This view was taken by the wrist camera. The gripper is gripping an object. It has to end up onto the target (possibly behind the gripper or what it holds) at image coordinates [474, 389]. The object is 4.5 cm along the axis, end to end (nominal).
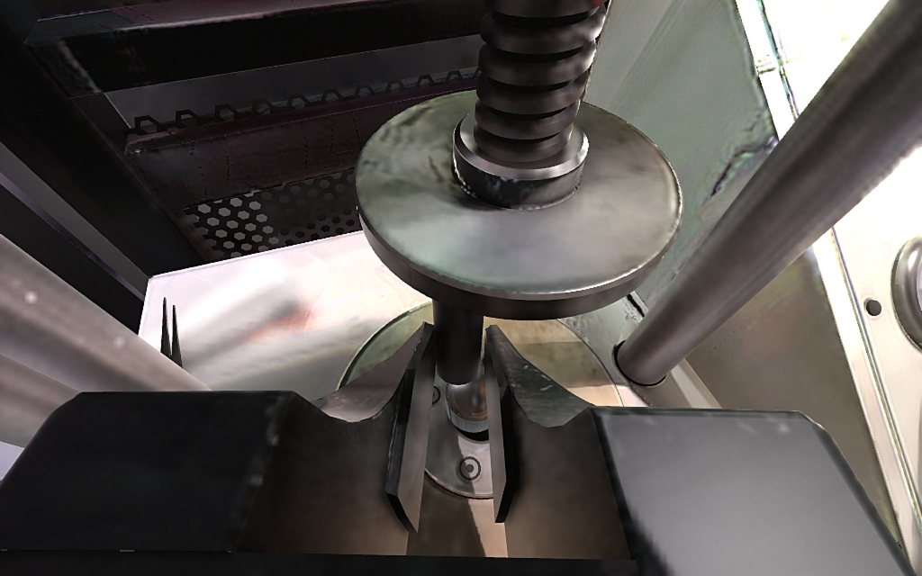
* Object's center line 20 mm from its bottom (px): [458, 335]
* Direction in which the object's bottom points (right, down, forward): [-0.01, 0.73, 0.68]
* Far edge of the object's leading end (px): [459, 349]

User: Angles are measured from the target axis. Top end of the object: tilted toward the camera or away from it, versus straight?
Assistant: Away

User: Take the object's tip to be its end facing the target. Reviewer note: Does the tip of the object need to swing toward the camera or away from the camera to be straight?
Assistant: The tip needs to swing 10° away from the camera.

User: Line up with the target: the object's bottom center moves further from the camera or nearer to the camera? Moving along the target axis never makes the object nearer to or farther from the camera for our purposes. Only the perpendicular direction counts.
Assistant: Nearer

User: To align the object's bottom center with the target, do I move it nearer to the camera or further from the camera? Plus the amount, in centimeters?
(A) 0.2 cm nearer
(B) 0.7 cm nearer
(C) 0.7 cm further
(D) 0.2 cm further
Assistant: B
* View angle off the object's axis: 35 degrees

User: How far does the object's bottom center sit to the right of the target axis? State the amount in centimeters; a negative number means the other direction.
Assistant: -0.8
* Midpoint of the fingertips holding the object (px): [458, 321]
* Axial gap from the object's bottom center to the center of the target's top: 0.4 cm
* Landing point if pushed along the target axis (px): [457, 371]
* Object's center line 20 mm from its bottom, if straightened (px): [458, 344]
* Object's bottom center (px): [458, 367]

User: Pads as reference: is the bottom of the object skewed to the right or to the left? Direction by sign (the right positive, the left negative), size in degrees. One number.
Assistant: 0
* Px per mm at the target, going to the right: 2.5
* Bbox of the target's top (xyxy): [445, 362, 504, 419]
